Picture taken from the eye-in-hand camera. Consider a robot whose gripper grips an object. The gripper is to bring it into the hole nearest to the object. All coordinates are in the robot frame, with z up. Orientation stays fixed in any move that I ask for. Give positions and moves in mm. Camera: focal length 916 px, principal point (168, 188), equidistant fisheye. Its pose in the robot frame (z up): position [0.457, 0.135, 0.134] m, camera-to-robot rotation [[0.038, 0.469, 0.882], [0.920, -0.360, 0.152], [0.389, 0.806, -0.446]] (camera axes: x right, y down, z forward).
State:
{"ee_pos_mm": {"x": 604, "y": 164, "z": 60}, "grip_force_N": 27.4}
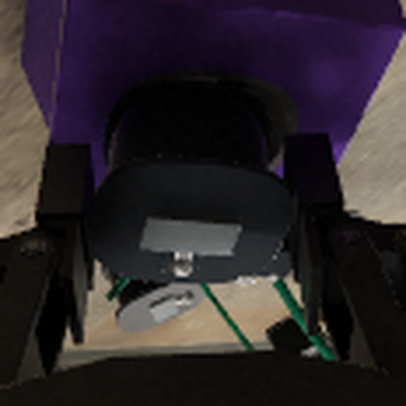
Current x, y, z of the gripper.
{"x": 604, "y": 164, "z": 60}
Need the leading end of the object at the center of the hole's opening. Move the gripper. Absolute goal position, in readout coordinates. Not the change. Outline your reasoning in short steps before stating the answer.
Now at {"x": 604, "y": 164, "z": 60}
Move by {"x": 2, "y": 4, "z": -1}
x: 604 + 2 = 606
y: 164 + 4 = 168
z: 60 - 1 = 59
=> {"x": 606, "y": 168, "z": 59}
